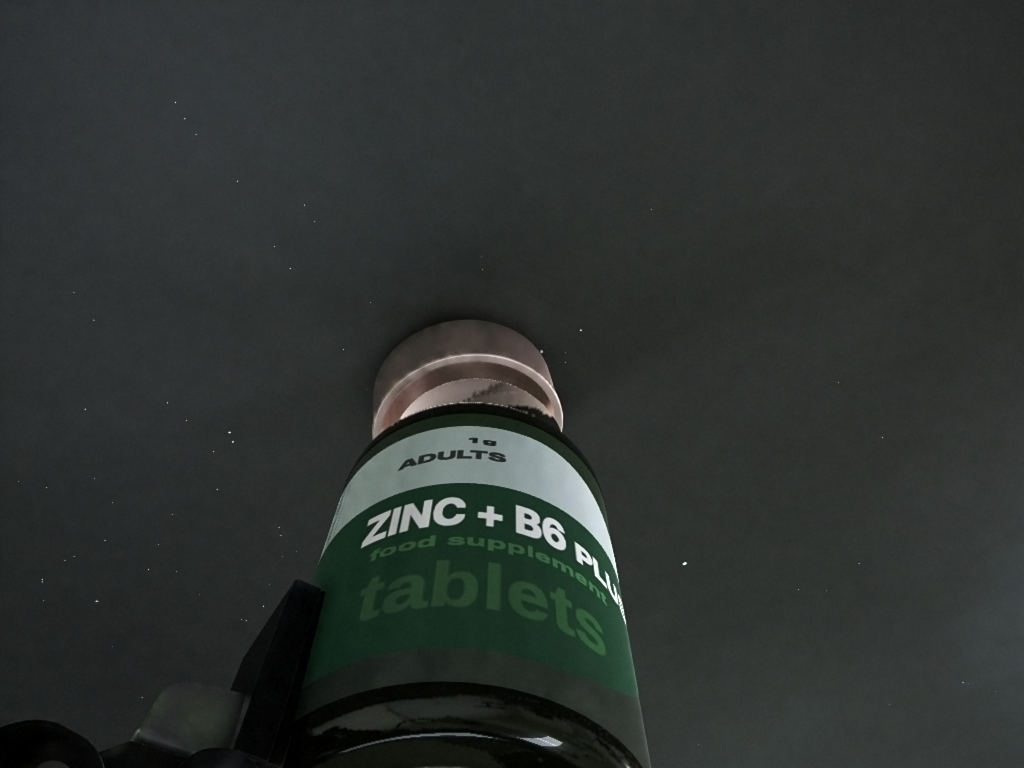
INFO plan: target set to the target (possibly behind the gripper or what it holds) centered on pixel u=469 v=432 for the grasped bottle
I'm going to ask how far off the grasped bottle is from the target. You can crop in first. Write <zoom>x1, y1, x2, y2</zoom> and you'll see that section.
<zoom>140, 148, 760, 768</zoom>
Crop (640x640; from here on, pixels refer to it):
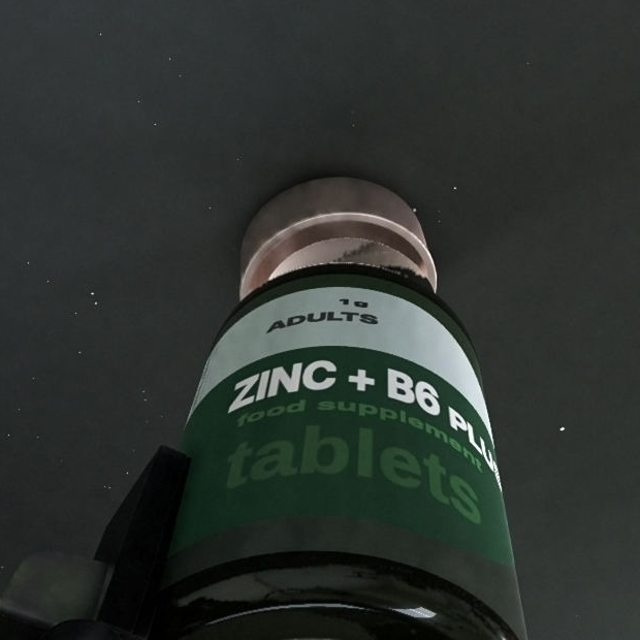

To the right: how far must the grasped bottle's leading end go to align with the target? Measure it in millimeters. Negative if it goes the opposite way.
-1.4

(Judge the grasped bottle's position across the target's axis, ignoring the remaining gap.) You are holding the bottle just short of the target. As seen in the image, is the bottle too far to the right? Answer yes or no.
Yes

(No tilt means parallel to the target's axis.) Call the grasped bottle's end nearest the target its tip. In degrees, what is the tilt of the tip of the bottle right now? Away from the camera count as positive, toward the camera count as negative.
+10°

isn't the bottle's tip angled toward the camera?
no

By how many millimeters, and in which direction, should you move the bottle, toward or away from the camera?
2.8 mm toward the camera

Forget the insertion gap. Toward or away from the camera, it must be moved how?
Toward the camera

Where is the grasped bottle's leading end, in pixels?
x=349, y=317

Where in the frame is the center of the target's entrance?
x=339, y=294

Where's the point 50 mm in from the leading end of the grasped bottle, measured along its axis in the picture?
x=340, y=444

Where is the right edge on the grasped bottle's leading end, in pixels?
x=438, y=308

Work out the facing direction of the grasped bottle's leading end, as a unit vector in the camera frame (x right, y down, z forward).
[0.00, -0.45, 0.89]

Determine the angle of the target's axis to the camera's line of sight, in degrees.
40°

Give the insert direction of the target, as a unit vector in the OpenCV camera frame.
[-0.15, -0.59, 0.79]

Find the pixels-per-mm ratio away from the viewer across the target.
2.8

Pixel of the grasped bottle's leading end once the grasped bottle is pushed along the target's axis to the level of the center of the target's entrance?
x=346, y=300
